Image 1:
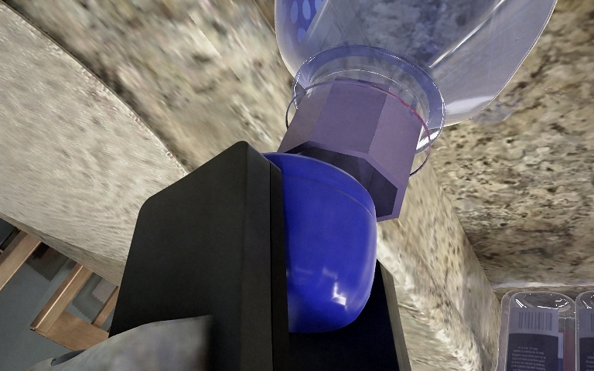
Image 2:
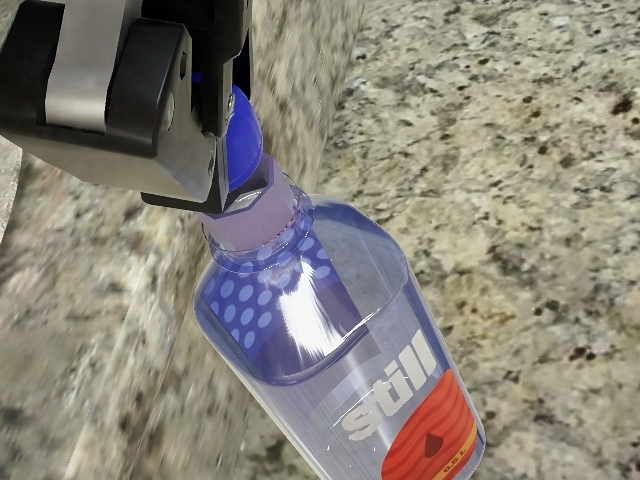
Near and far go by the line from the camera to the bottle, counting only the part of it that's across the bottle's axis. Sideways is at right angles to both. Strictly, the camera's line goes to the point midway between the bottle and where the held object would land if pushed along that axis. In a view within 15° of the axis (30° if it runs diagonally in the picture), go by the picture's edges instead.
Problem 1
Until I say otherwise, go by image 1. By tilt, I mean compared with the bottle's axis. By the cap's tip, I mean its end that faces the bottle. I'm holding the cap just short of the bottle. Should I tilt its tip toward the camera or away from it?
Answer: Toward the camera.
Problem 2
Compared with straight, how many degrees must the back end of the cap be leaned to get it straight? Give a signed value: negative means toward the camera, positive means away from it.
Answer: +2.5°
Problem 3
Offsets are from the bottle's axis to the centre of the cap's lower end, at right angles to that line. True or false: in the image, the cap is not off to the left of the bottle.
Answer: False
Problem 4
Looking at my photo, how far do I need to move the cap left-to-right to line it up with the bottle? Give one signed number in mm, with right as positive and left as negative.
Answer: +7.3 mm
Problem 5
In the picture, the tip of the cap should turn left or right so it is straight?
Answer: right
